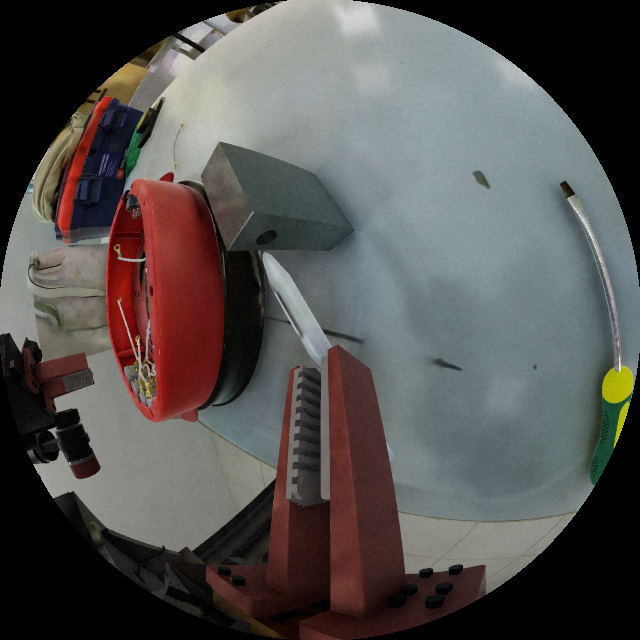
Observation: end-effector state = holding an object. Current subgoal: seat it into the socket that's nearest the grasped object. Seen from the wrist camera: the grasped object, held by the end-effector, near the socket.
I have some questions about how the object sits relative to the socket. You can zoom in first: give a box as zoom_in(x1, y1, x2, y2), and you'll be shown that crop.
zoom_in(210, 180, 340, 310)
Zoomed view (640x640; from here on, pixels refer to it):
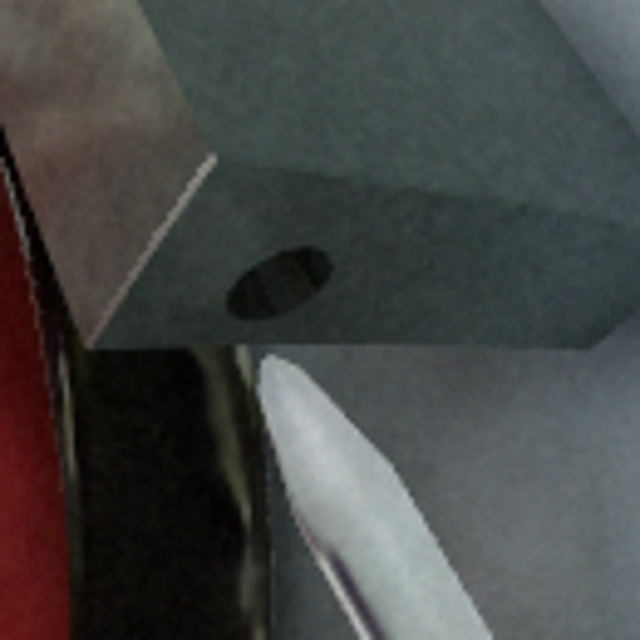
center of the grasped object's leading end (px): [267, 358]
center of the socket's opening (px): [279, 285]
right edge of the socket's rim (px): [332, 259]
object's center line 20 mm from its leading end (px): [387, 571]
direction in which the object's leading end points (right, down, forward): [-0.51, -0.86, 0.11]
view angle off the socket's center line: 59 degrees
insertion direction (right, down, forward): [-0.46, -0.88, 0.10]
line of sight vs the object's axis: 61 degrees
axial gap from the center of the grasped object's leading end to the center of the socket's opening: 4.1 mm
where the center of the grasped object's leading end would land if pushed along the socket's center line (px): [247, 318]
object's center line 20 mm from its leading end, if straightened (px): [375, 579]

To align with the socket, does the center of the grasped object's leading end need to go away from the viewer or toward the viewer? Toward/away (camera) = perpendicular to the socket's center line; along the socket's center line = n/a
toward

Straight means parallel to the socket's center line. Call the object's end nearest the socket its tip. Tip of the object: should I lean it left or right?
Right.

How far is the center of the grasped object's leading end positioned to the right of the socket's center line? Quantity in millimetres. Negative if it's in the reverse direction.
-3.3

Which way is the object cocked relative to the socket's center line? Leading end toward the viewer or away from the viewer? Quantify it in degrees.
away, 1 degree
